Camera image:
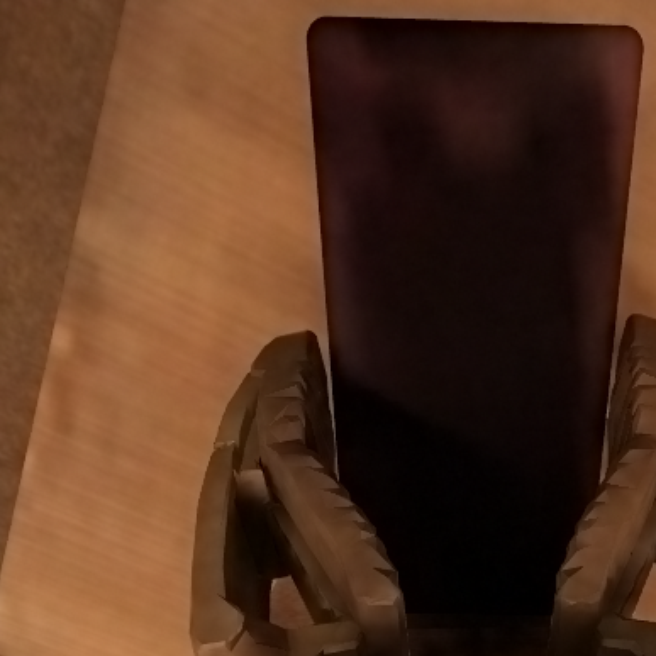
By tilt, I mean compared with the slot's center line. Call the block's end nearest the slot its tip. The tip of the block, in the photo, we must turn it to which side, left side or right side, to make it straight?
right
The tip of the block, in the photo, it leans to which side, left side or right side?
left
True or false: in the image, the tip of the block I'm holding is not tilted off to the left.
False
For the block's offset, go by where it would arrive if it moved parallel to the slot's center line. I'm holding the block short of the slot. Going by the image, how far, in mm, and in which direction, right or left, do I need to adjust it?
1.9 mm, left
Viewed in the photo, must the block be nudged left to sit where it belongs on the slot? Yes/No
Yes
